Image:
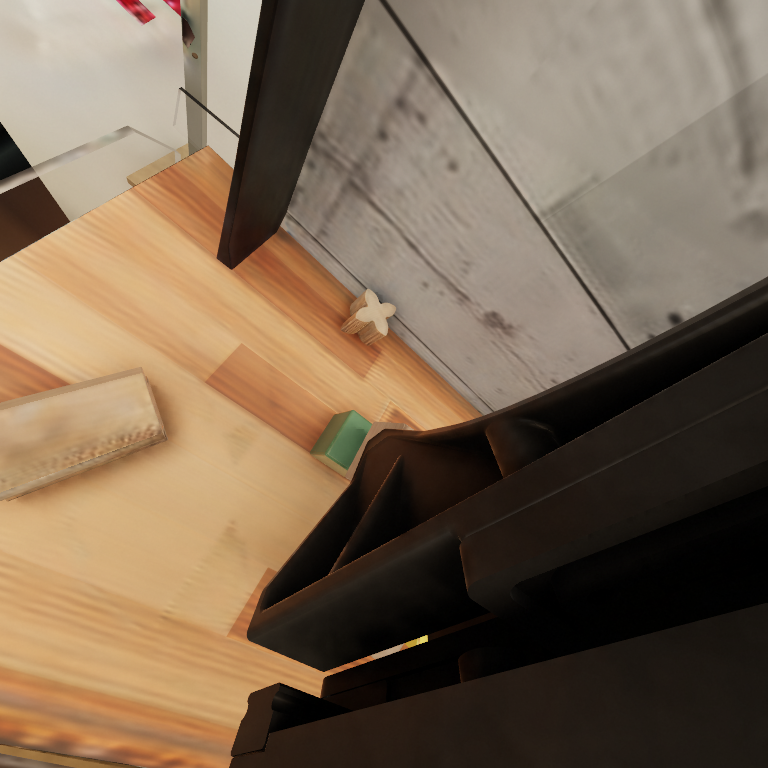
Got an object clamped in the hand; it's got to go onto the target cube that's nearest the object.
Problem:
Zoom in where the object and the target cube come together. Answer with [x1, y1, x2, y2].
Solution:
[270, 350, 450, 530]
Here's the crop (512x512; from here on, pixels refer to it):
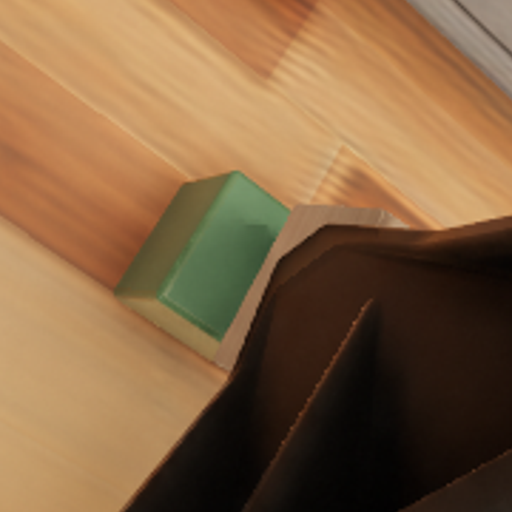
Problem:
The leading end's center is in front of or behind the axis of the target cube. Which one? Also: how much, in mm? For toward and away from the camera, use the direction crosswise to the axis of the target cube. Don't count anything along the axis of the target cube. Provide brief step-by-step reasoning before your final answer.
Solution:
Leading end at (321, 318), target cube at (254, 270)
Gap along the axis ≈ 21.1 mm
Pushed straight on, it lands at (266, 313)
Its miss has a component of 15.2 px away from the viewer
Scale that way ≈ 4.59 px/mm
Offset = 15.2 / 4.59 = 3.3 mm
So: 3.3 mm behind
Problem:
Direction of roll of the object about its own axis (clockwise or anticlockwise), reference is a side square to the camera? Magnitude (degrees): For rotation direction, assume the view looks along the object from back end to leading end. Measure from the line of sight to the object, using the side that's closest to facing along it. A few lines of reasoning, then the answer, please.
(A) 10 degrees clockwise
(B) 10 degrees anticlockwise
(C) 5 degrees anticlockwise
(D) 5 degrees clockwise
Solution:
Across its leading end, its midline runs from (281, 399) to (359, 243)
Square to the camera, that would run from (294, 404) to (347, 237)
So it's rolled about 10° clockwise
So: A
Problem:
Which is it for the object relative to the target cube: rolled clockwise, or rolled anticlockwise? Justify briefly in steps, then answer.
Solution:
Across its leading end, its midline runs from (281, 399) to (359, 243)
Matched to the target cube, that would run from (276, 396) to (363, 246)
So it's rolled about 4° anticlockwise
So: anticlockwise
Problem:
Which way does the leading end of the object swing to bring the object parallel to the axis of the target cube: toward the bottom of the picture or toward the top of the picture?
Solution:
down
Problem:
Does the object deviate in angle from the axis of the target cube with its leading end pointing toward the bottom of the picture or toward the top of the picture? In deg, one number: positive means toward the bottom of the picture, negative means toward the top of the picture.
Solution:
-6
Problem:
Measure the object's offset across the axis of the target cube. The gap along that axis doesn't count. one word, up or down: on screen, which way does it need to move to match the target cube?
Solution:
up
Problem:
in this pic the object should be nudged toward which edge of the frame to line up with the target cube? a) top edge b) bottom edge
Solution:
a
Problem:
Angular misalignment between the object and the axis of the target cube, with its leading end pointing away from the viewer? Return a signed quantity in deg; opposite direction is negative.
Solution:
3
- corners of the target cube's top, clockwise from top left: (237, 165), (341, 245), (271, 377), (154, 298)
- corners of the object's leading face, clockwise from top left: (295, 201), (418, 282), (348, 434), (210, 360)
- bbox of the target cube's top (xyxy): [154, 165, 341, 377]
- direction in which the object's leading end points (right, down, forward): [-0.47, 0.08, 0.88]
